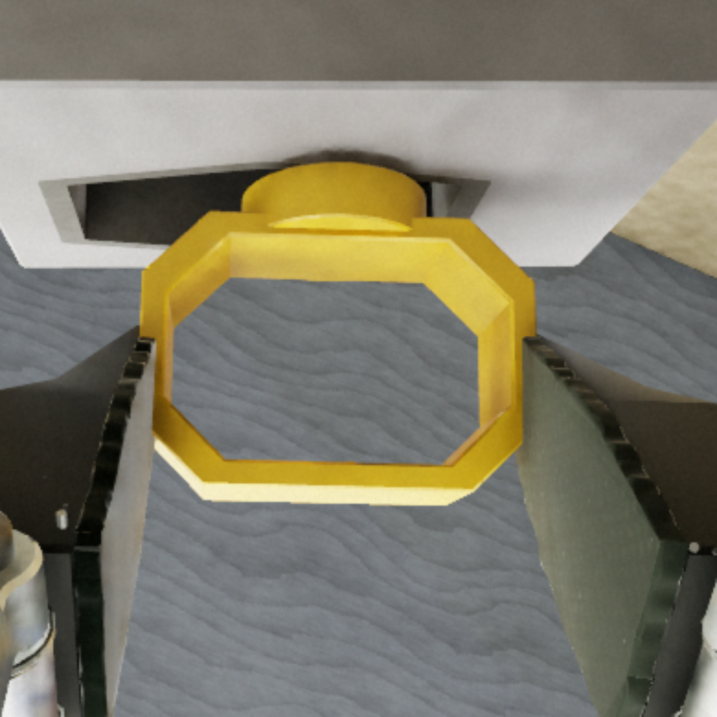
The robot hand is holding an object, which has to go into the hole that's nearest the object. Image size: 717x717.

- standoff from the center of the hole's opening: 1.5 mm
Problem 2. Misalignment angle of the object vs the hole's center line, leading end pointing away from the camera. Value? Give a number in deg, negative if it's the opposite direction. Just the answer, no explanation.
-1
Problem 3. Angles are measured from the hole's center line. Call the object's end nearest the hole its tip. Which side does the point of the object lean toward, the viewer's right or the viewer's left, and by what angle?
The viewer's right, 2°
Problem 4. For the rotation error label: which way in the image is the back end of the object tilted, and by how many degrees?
Left, 2°
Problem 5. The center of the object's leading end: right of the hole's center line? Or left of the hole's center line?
right
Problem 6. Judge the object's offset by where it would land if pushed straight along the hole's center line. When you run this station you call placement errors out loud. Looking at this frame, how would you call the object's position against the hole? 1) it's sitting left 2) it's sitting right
2
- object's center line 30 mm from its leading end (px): (331, 425)
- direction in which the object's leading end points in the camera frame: [0.02, -0.99, 0.16]
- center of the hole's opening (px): (262, 214)
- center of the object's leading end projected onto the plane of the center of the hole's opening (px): (332, 190)
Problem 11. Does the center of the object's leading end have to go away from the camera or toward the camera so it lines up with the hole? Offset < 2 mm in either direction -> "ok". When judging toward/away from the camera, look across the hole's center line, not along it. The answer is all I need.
away
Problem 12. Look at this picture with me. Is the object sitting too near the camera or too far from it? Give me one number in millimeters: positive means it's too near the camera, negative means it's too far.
+6.6 mm
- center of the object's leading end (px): (333, 201)
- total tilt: 2 degrees
